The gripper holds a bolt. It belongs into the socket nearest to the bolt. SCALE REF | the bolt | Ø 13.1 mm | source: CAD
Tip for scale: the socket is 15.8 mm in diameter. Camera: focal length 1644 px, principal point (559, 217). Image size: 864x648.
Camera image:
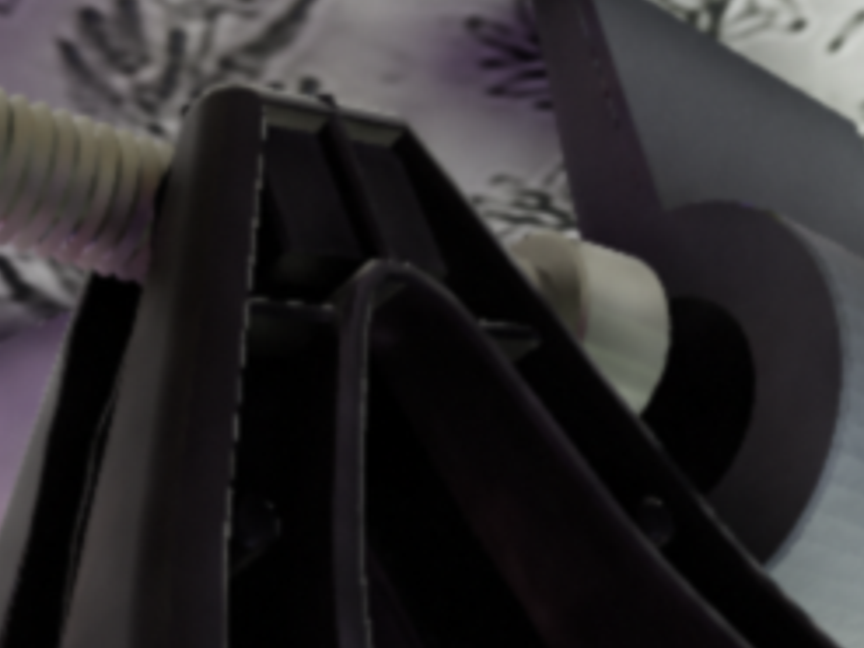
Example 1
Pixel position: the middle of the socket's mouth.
(666, 405)
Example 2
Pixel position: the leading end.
(611, 351)
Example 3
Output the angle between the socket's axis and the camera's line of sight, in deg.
45.3°
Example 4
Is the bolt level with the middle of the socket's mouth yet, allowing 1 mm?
no
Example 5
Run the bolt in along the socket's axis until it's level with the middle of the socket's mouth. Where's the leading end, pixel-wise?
(654, 368)
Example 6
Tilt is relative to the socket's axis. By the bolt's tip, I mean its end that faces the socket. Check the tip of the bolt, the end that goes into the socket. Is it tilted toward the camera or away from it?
Toward the camera
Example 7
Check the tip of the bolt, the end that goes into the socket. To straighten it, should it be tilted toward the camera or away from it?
Away from it
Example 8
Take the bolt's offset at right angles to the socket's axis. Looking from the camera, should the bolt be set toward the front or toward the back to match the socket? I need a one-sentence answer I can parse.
It should be set toward the front.
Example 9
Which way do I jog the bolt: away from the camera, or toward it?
toward
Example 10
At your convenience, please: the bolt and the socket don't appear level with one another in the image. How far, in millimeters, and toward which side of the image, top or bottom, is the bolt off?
Toward the top, 2.1 mm
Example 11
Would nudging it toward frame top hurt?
Yes
